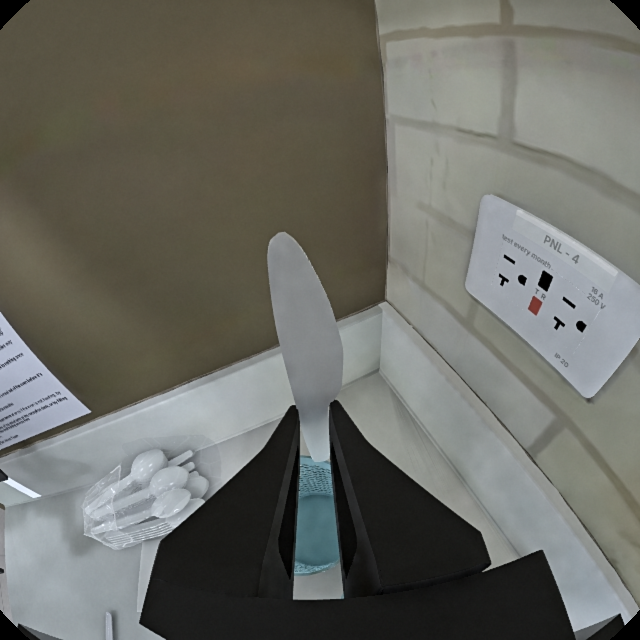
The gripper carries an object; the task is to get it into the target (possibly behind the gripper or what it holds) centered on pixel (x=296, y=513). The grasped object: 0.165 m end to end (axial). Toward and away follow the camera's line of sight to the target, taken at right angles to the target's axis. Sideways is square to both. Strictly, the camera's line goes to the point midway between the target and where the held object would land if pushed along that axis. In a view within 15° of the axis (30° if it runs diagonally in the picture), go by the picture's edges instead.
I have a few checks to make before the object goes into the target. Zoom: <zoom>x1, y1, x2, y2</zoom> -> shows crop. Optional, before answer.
<zoom>180, 360, 460, 640</zoom>
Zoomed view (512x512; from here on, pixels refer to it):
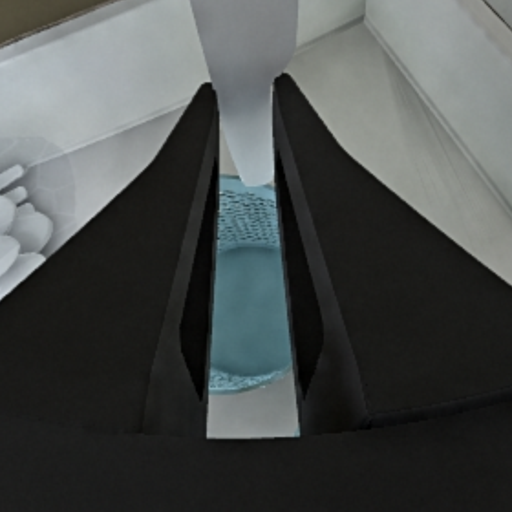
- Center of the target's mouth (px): [213, 281]
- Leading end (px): [258, 182]
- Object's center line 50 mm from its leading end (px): [253, 143]
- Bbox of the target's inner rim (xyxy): [105, 178, 331, 390]
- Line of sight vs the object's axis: 13°
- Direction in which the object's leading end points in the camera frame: [0.03, 0.63, 0.77]
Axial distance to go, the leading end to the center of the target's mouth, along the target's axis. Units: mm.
Unclear when looking along the axis: roughly 15 to 37 mm. A side view would settle it.
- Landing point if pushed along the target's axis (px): [266, 205]
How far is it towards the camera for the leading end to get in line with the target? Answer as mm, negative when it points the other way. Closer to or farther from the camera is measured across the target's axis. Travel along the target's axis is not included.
16.3
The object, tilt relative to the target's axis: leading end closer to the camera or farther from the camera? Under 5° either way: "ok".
Farther
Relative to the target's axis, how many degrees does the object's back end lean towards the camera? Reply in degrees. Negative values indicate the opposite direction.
8
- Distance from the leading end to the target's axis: 37.3 mm
